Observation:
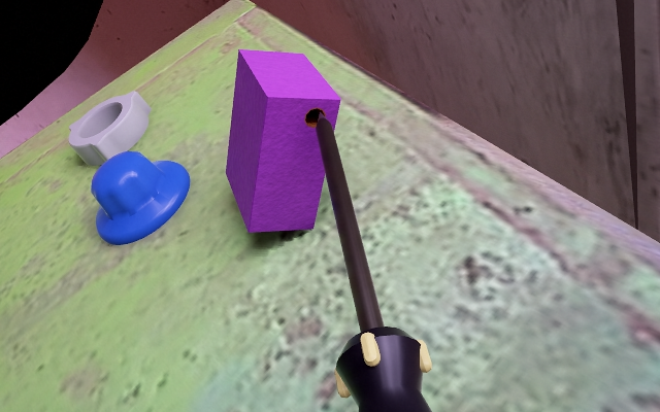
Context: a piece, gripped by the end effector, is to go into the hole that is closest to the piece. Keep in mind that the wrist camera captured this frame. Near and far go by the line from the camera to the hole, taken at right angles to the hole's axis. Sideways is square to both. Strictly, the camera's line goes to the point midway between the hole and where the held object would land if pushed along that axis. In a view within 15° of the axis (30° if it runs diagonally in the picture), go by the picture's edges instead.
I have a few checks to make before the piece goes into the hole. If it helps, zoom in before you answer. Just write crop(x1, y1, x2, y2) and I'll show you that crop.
crop(270, 60, 380, 170)
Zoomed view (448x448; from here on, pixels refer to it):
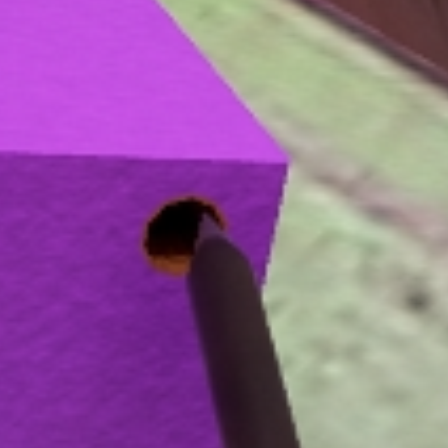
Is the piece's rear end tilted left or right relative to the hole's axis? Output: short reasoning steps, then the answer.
Leading end at [203, 210]
20 mm back along its center line: [237, 350]
If it were straight, that would be at [283, 317]
The difference has a component of 56.6 px left
At about 12.39 px/mm, that's 56.6 / 12.39 = 4.6 mm
Its rear end leans asin(4.6 / 20) = 13° that way, so its leading end points right
Final answer: Left
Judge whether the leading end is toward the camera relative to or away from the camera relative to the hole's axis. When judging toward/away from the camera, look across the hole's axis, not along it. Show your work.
Leading end at [203, 210], hole at [184, 236]
Gap along the axis ≈ 3.7 mm
Pushed straight in, it lands at [190, 191]
Its miss has a component of 32.0 px toward the camera
Scale that way ≈ 9.6 px/mm
Offset = 32.0 / 9.6 = 3.3 mm
Final answer: Toward
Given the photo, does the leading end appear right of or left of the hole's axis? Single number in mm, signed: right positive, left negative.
2.7
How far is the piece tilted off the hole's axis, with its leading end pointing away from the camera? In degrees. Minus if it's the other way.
-1
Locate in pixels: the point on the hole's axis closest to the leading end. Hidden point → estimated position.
[197, 254]
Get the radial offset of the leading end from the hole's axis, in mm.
4.3 mm
